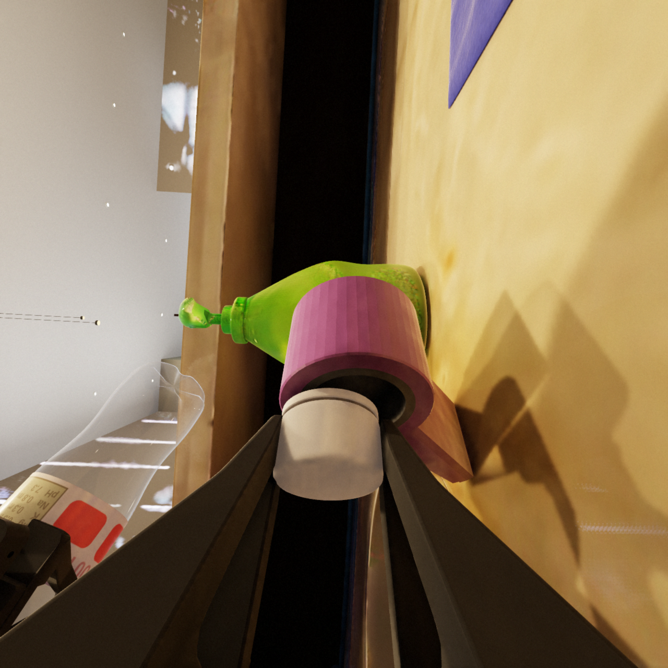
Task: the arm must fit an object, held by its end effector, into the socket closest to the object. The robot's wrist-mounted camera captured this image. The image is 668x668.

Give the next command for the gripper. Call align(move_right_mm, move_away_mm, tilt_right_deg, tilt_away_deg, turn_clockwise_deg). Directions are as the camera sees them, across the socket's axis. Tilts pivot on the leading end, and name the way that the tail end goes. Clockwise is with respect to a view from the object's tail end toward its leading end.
align(8.3, -1.3, 0, -3, 0)
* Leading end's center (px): [330, 414]
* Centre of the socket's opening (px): [356, 406]
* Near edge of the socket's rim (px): [357, 375]
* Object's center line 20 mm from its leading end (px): [328, 477]
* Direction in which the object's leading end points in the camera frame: [0.02, -0.72, 0.69]
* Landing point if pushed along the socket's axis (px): [330, 408]
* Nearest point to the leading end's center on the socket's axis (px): [356, 413]
